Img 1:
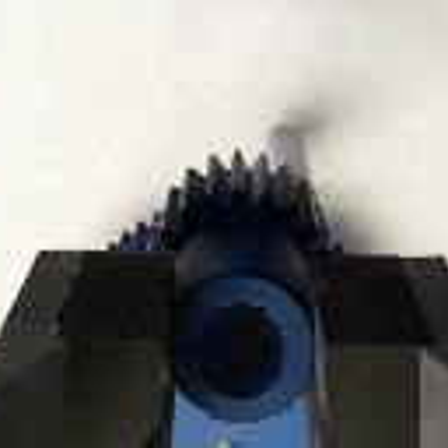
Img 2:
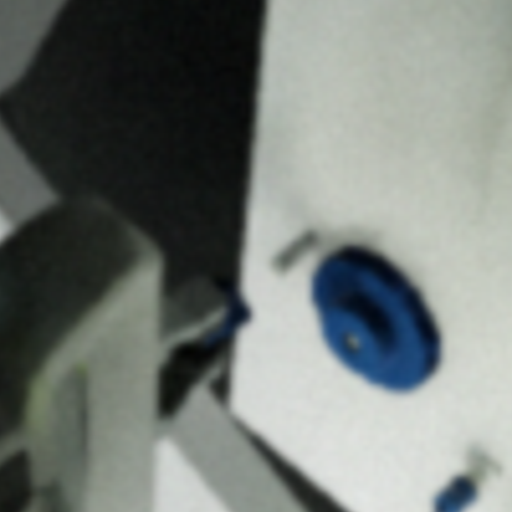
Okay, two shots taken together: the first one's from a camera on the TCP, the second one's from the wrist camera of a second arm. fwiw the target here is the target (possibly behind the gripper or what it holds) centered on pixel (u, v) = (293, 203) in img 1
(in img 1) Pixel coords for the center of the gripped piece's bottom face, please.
(240, 237)
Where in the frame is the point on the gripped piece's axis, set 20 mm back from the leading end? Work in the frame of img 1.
(241, 344)
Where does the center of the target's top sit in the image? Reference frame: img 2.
(276, 267)
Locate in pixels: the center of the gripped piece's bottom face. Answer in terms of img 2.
(232, 299)
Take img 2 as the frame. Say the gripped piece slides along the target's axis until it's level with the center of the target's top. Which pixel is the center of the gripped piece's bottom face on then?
(265, 273)
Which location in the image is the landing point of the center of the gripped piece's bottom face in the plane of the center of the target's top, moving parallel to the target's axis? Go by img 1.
(239, 168)
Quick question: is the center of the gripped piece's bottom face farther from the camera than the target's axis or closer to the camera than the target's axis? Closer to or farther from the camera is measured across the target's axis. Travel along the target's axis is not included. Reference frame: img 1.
Closer
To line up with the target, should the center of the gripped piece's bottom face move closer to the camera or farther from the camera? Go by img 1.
Farther
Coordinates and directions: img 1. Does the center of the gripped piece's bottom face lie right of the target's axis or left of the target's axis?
Left
